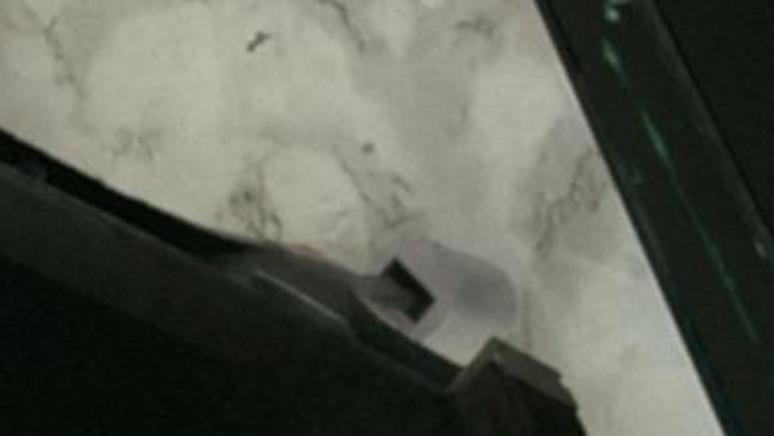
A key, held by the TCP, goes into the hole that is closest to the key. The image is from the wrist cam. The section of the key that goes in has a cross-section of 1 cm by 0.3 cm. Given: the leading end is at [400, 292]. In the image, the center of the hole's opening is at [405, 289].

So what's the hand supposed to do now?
Swing the key's rear end 8 degrees up in the image, pivoting on its leading end. Then slide it straight in.
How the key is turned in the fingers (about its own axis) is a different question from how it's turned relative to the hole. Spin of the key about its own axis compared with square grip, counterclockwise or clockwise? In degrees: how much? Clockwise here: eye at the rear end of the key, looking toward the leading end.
0 degrees
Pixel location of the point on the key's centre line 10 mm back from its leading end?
[379, 292]
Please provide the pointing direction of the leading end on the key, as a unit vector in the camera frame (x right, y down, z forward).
[0.59, 0.03, 0.81]
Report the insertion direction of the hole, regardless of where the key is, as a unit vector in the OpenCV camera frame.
[0.58, 0.16, 0.80]
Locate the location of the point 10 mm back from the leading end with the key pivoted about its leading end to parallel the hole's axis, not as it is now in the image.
[379, 286]
